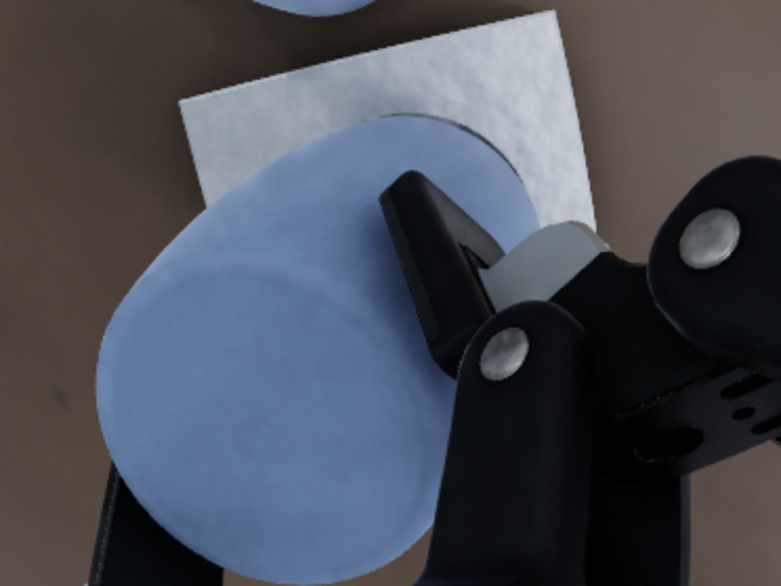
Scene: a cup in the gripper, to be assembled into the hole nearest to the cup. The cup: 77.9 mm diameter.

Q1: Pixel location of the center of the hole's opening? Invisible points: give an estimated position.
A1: (408, 240)
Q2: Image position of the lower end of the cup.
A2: (402, 257)
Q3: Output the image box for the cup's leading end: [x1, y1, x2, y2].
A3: [271, 116, 543, 385]
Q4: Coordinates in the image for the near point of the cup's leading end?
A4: (443, 122)
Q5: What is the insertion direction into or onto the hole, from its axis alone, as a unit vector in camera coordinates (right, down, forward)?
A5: [0.26, -0.19, 0.95]
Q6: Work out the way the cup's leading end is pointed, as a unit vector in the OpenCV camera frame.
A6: [0.34, -0.11, 0.93]
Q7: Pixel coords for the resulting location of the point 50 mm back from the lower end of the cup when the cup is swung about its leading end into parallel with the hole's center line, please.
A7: (377, 332)
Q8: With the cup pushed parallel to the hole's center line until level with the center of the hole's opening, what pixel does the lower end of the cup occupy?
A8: (411, 229)
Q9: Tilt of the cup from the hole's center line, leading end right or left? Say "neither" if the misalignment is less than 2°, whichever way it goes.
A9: Right
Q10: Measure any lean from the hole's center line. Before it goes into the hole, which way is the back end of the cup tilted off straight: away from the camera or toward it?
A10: The back end is tilted 2° toward the camera.
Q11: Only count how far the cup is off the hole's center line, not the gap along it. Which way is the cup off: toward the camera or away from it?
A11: Toward the camera, 4 mm.
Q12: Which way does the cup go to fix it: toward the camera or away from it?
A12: Away from the camera, 4 mm.
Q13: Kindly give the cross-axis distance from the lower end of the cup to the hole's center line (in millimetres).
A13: 4 mm
